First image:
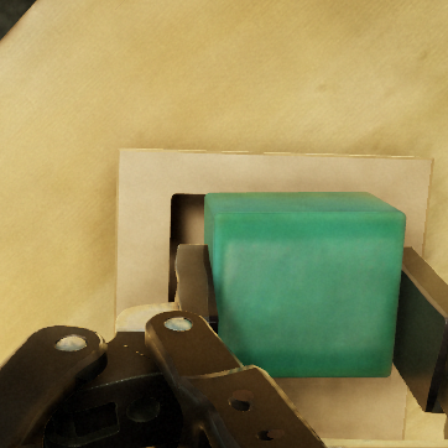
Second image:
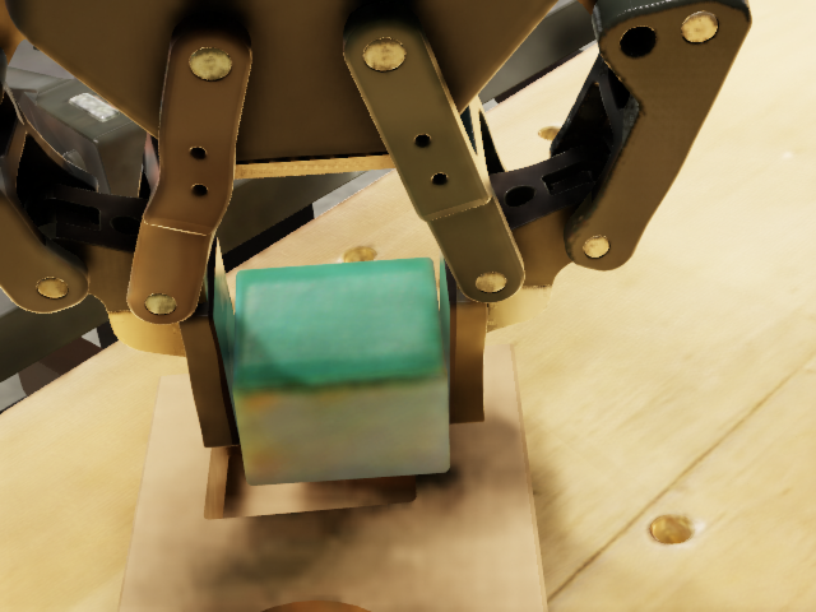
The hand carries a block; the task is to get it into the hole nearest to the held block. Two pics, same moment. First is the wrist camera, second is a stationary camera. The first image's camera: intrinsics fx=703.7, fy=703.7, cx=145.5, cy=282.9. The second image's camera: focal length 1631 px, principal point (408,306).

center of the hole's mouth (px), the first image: (250,273)
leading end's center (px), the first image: (283,266)
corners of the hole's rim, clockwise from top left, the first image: (171,192), (339,198), (326,350), (165,343)
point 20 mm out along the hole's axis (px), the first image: (258,289)
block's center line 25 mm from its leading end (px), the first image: (305,296)
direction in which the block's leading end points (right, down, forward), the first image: [-0.01, -0.28, 0.96]
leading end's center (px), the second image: (345,417)
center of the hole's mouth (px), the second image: (311,447)
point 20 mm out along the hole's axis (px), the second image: (298,367)
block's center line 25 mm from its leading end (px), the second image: (337,321)
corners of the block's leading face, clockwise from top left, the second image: (249,363), (437,350), (450,475), (245,489)
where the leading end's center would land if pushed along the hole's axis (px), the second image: (348,435)
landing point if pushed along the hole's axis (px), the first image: (280,263)

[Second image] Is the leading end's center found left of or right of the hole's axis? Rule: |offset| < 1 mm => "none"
right

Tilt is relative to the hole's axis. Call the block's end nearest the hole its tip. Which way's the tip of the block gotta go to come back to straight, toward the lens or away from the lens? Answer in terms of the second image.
Toward

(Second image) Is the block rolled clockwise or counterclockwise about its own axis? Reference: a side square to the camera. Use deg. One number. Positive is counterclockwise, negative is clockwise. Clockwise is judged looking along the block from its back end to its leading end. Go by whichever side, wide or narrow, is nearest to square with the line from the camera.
-2

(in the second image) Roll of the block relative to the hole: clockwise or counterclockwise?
counterclockwise

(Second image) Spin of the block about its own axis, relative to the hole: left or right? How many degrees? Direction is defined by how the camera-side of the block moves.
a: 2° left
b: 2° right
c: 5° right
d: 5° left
b

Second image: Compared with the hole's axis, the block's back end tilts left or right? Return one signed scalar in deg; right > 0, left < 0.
3

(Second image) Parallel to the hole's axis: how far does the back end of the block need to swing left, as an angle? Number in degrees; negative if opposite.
3

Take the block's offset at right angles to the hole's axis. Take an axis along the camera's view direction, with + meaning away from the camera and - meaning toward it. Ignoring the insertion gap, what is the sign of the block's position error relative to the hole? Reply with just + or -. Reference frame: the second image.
+

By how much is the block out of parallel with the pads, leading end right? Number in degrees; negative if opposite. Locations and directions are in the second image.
0
